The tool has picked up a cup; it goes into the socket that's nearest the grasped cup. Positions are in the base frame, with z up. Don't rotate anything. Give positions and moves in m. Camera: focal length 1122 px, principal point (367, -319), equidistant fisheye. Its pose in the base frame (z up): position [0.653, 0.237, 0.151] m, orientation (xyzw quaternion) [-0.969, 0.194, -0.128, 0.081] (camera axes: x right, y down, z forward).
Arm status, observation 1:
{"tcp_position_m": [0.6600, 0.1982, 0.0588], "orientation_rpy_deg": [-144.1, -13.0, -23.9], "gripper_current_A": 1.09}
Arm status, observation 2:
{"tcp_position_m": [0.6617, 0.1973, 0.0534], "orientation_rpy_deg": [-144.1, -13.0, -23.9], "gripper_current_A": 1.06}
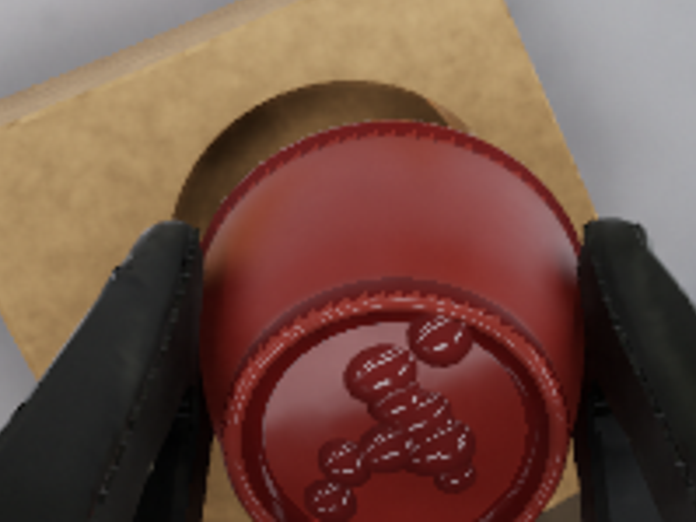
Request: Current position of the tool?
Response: [0.6617, 0.1973, 0.0534]
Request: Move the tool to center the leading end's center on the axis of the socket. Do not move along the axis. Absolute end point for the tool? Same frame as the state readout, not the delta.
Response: [0.6616, 0.1976, 0.0534]
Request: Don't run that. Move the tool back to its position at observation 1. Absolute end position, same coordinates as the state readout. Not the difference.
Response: [0.6600, 0.1982, 0.0588]
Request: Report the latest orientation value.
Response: [-144.1, -13.0, -23.9]
